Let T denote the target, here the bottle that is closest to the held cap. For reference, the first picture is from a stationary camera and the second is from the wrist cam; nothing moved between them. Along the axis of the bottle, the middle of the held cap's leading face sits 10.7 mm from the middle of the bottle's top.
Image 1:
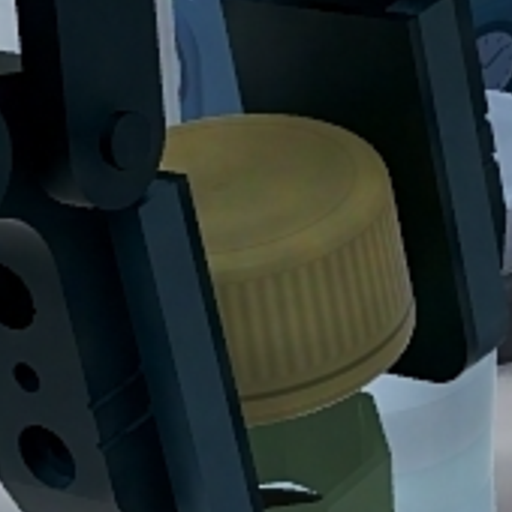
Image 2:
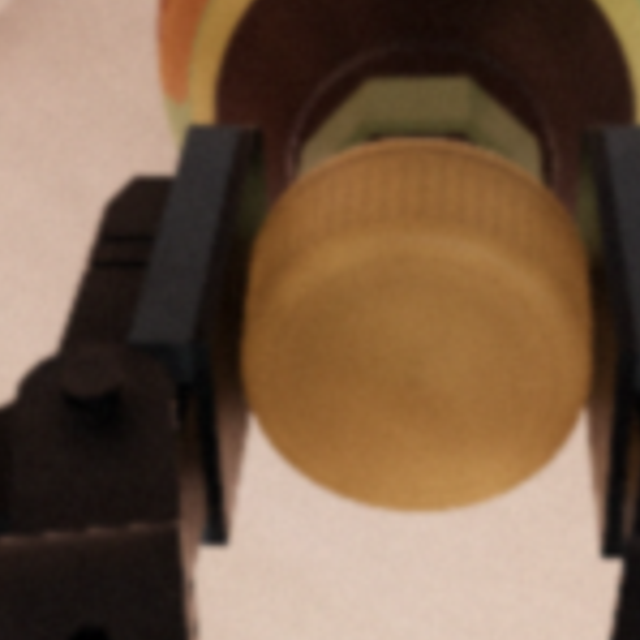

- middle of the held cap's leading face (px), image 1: [243, 344]
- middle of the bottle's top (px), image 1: [252, 441]
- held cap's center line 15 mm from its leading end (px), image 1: [221, 201]
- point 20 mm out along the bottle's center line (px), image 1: [241, 260]
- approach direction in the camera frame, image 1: [0.05, 0.81, 0.59]
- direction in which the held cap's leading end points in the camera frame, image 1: [0.13, 0.84, 0.53]
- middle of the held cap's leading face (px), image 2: [417, 283]
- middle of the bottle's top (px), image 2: [418, 234]
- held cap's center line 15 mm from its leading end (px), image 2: [414, 371]
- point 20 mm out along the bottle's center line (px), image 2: [416, 323]
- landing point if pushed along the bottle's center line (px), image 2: [419, 237]
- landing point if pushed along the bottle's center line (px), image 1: [249, 440]
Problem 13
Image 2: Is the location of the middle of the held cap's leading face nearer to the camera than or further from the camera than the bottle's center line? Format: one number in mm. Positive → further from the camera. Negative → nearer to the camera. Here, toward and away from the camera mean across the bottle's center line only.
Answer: 0.3
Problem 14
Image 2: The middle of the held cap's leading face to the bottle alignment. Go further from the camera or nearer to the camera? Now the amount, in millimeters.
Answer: nearer, 0.3 mm
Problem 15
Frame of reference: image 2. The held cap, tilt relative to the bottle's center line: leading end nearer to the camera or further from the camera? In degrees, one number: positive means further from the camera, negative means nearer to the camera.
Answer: -6
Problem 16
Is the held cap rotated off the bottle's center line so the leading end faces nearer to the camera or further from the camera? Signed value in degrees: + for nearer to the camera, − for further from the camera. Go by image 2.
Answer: 6
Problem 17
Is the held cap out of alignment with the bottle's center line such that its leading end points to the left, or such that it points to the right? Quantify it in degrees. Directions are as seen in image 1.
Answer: right, 5 degrees
